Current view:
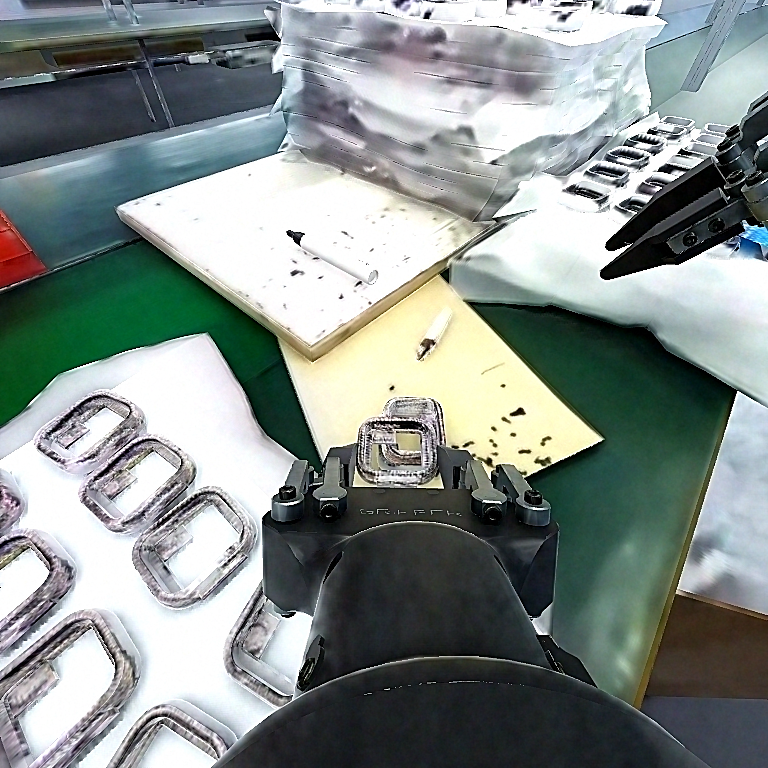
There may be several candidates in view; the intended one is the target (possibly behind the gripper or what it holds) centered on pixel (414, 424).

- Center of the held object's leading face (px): (396, 453)
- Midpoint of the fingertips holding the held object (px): (396, 448)
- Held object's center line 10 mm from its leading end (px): (397, 445)
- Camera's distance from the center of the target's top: 24.7 cm
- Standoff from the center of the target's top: 1 mm
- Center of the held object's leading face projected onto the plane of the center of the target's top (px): (396, 454)
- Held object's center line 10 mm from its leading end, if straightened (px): (397, 445)
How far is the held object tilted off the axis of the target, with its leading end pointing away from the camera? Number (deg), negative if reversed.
1.1
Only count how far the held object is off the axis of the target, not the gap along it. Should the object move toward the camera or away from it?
away
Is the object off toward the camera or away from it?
toward
